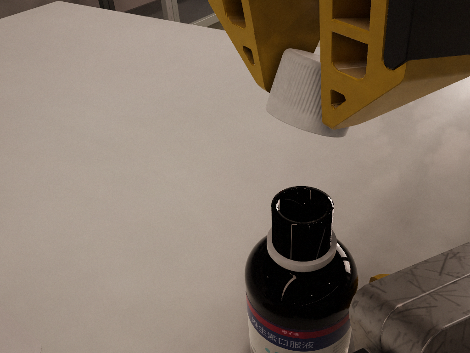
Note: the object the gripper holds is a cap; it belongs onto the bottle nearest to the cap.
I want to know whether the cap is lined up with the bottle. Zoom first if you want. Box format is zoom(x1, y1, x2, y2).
zoom(200, 20, 410, 230)
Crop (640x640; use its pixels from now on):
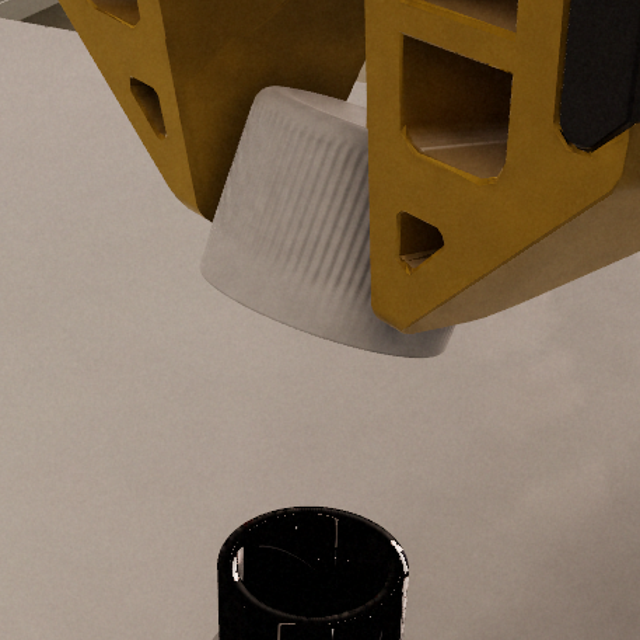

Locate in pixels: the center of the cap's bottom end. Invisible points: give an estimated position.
[321, 305]

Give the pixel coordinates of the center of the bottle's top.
[312, 564]

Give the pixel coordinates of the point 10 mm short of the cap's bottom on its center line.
[354, 215]

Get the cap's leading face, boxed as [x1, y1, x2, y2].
[198, 258, 444, 358]

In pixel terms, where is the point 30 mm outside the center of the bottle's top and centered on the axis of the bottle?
[318, 354]

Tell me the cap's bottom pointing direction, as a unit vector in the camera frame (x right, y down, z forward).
[-0.28, 0.88, 0.38]

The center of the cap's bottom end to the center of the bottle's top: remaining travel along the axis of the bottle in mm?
36.3 mm

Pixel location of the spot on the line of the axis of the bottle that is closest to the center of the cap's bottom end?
[320, 304]

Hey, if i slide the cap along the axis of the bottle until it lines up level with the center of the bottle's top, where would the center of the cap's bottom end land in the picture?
[313, 566]

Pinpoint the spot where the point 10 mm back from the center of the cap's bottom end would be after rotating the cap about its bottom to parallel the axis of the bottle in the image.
[324, 219]

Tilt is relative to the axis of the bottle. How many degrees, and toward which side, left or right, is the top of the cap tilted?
18 degrees, right

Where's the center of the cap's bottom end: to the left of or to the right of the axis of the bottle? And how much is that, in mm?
0.2 mm right

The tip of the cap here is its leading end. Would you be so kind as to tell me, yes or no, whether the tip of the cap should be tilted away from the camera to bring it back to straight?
Yes

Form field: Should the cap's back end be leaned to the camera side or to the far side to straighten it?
The back end should be leaned 16° to the camera side.

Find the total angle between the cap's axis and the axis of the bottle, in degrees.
24
